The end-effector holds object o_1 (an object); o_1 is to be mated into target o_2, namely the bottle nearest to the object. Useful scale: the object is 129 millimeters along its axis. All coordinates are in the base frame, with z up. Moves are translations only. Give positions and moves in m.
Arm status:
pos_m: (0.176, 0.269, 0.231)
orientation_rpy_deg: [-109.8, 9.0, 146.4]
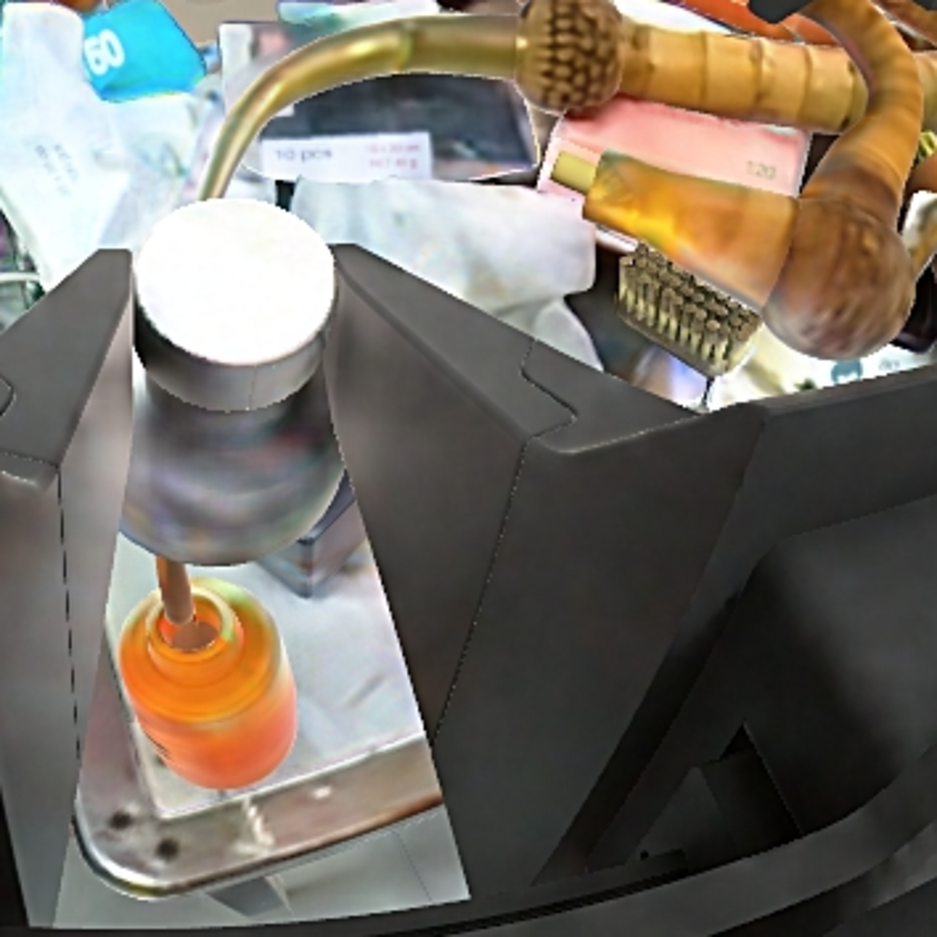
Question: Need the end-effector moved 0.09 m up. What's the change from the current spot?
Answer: (0.000, 0.000, 0.090)
